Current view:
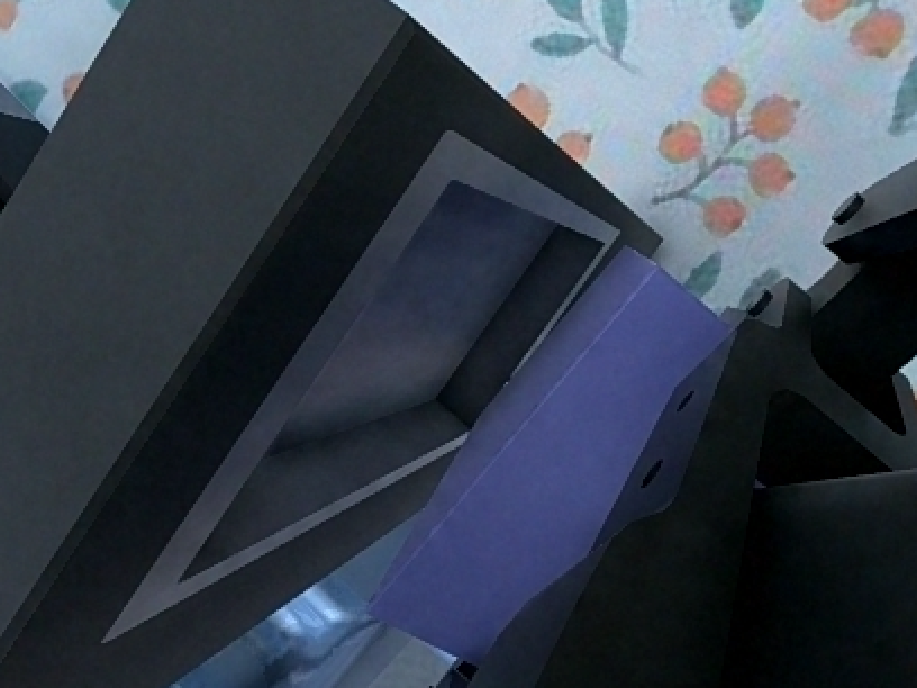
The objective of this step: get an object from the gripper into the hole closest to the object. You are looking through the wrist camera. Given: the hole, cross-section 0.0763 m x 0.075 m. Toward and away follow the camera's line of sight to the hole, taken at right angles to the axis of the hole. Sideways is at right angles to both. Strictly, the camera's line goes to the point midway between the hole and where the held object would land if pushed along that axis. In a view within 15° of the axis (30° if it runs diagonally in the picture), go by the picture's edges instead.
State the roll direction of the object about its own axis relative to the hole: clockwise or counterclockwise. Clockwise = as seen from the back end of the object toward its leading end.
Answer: Clockwise
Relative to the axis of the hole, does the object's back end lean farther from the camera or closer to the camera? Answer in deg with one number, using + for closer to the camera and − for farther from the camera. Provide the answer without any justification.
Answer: -20
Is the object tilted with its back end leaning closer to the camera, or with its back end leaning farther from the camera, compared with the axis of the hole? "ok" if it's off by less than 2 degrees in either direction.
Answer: Farther
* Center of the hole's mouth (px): x=466, y=354
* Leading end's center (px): x=537, y=364
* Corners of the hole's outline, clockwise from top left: x=451, y=178, x=605, y=243, x=472, y=430, x=172, y=589
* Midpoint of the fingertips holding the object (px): x=659, y=449
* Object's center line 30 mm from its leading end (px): x=634, y=433
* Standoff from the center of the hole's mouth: 14.7 mm
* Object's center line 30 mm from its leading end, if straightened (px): x=637, y=445
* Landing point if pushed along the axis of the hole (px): x=490, y=327
